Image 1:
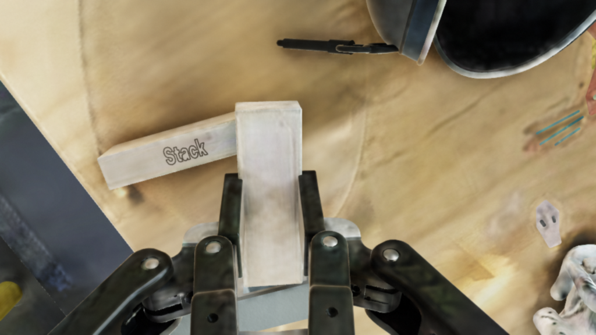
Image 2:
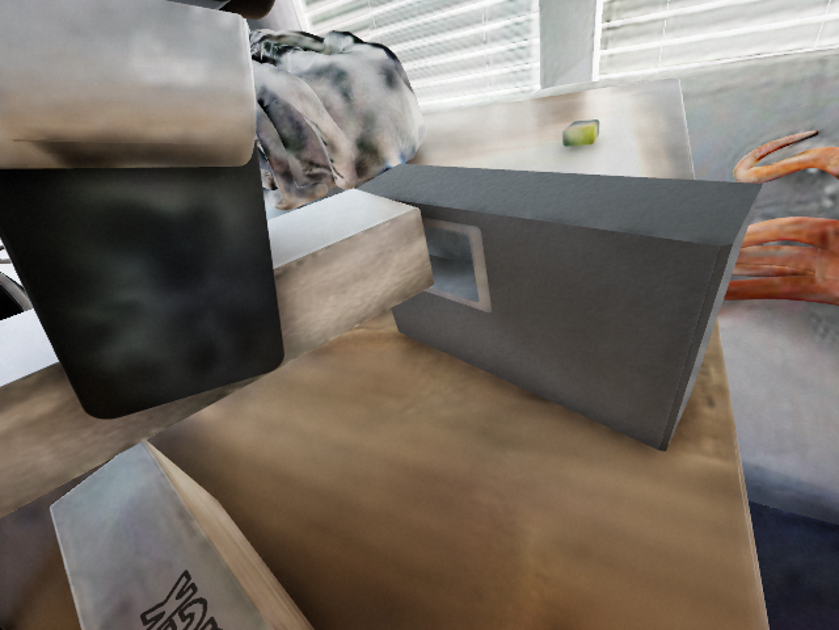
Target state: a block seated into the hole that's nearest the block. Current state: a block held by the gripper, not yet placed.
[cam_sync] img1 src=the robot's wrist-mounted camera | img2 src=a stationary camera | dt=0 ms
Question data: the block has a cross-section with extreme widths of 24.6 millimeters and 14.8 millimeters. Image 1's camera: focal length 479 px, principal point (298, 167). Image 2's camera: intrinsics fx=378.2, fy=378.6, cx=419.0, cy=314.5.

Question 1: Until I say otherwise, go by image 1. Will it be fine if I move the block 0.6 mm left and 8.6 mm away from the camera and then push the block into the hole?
Not yet. Tilt the block's tail end 12 degrees left and 5 degrees away from the camera, pivoting on its leading end. Then make that move, and slide it straight in.

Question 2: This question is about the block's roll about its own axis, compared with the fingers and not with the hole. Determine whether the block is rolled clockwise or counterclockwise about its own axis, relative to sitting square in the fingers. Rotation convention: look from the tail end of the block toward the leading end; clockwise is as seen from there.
counterclockwise
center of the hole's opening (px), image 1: (271, 277)
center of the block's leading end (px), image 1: (272, 276)
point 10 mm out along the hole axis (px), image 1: (265, 258)
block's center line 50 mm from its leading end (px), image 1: (269, 167)
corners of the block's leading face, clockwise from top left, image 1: (243, 269), (298, 265), (302, 283), (243, 287)
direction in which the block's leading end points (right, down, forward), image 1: [0.01, 0.94, 0.34]
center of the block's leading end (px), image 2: (392, 233)
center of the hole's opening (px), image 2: (425, 258)
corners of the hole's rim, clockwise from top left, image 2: (374, 215), (468, 233), (479, 303), (393, 275)
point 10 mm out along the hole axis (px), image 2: (392, 283)
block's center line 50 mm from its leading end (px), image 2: (105, 361)
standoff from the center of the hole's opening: 5.2 mm
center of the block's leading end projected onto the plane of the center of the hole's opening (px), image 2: (410, 220)
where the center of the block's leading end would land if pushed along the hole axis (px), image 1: (275, 286)
